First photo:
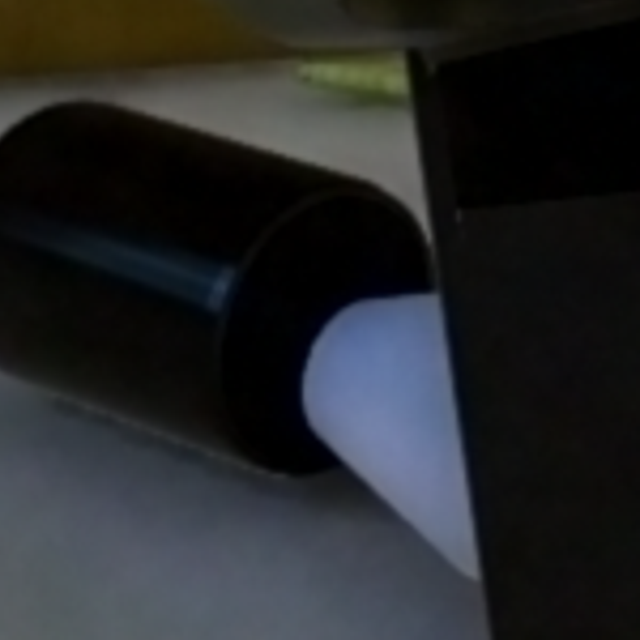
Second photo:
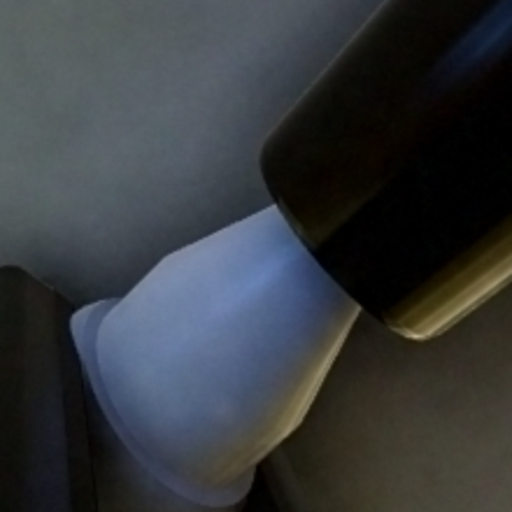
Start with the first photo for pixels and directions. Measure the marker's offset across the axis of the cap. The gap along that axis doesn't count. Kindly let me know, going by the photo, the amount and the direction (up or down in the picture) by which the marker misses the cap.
Down, 1 mm
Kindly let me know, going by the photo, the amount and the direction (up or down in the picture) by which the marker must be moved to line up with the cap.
Up, 1 mm
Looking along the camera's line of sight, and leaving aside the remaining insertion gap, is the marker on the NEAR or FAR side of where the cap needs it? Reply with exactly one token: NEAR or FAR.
FAR
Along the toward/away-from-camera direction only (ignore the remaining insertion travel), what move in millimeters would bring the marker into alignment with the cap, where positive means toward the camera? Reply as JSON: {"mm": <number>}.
{"mm": 1}
